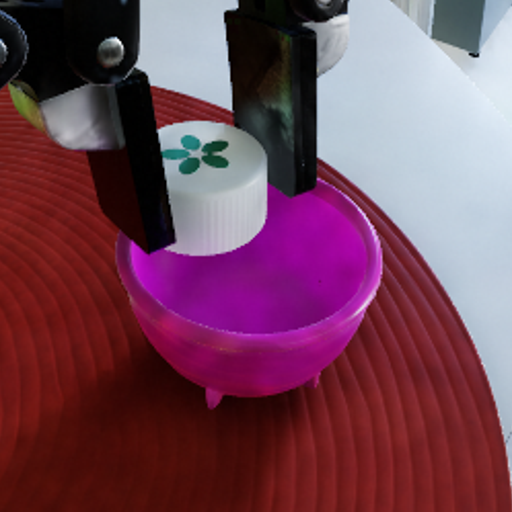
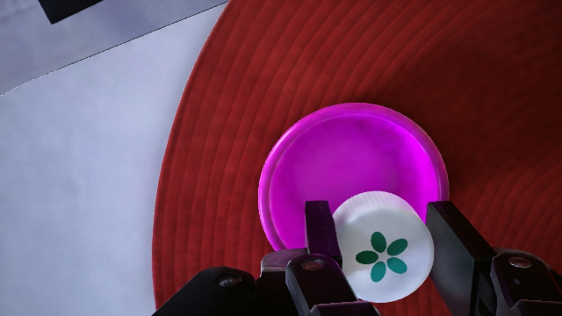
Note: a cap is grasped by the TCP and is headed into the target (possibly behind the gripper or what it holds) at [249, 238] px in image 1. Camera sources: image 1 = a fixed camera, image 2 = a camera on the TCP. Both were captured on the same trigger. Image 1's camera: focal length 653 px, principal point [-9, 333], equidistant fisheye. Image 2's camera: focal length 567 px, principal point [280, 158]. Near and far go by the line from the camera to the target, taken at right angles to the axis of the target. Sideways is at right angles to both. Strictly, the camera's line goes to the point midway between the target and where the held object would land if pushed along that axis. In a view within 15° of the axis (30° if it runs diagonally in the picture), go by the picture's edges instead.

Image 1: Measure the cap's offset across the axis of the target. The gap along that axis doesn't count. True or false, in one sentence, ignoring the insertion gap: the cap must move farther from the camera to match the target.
False, it must not move farther from the camera.
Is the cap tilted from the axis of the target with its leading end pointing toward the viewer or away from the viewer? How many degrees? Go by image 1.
toward, 2°
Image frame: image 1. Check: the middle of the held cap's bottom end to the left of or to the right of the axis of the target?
left
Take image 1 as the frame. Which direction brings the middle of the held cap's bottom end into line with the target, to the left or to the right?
right
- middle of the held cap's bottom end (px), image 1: [200, 213]
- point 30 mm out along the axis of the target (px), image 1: [250, 119]
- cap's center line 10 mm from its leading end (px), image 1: [198, 177]
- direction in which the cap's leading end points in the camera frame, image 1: [0.24, 0.66, 0.71]
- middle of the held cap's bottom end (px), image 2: [373, 236]
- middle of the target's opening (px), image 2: [354, 200]
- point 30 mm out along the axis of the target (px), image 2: [373, 233]
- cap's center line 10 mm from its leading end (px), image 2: [379, 248]
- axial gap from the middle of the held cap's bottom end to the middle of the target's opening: 0.0018 m
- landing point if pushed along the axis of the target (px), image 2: [372, 234]
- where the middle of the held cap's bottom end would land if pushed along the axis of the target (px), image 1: [200, 220]
